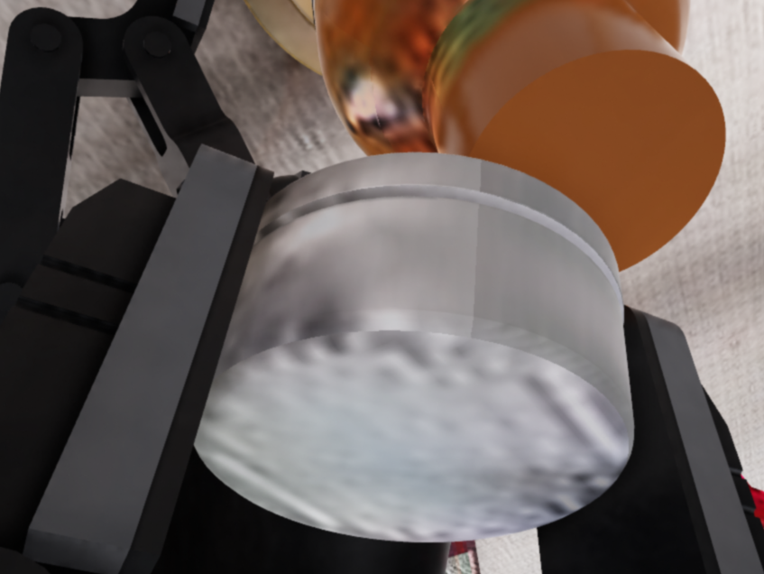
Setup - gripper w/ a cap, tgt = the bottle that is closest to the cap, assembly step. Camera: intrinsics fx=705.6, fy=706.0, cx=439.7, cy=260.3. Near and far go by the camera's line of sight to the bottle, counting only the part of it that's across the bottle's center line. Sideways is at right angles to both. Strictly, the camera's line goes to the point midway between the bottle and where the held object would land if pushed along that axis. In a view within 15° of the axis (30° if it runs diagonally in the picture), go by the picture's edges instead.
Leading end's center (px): [425, 299]
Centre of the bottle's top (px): [594, 182]
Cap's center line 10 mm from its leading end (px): [420, 378]
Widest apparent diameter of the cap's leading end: 386 px
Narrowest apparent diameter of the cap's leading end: 248 px
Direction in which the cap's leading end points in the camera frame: [0.03, -0.74, 0.67]
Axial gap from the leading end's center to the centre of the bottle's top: 12 mm
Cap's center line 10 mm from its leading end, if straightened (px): [445, 369]
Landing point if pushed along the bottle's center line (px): [405, 229]
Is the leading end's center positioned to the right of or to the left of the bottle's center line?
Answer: Left
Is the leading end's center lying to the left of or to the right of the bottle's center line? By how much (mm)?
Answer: 23 mm left
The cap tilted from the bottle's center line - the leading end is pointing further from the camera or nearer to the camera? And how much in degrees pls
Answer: 1° nearer
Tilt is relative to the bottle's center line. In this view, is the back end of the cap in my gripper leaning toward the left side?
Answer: Yes
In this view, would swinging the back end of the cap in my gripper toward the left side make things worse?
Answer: Yes
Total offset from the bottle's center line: 24 mm
